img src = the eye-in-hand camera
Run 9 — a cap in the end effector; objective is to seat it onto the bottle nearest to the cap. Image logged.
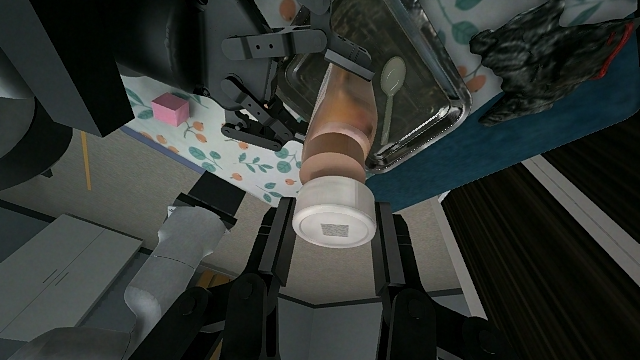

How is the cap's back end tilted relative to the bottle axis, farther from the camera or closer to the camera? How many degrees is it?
2° farther

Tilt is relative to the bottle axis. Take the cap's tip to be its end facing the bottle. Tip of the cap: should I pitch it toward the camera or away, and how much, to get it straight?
Away, 2°

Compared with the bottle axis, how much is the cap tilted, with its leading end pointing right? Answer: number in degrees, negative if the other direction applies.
-1

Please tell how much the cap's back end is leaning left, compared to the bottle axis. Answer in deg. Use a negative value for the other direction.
-1

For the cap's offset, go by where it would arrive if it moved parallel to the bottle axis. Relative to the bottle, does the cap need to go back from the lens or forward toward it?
Forward toward the lens, 7.5 mm.

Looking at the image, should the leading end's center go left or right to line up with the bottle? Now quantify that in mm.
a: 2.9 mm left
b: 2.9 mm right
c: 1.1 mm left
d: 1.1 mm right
a

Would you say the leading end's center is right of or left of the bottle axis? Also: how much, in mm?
2.9 mm right

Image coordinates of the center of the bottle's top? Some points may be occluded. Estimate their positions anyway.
(331, 179)

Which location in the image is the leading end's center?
(335, 201)

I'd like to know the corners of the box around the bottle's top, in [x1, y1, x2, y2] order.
[299, 152, 365, 199]

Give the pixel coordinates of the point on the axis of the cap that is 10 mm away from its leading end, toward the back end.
(334, 217)

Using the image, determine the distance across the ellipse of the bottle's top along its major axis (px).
67

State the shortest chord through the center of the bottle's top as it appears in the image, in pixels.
47

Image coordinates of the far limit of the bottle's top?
(330, 200)

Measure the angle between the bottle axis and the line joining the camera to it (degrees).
46

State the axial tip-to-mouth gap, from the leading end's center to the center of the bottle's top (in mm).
9.3

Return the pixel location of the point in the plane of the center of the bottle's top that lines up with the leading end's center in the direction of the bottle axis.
(336, 188)
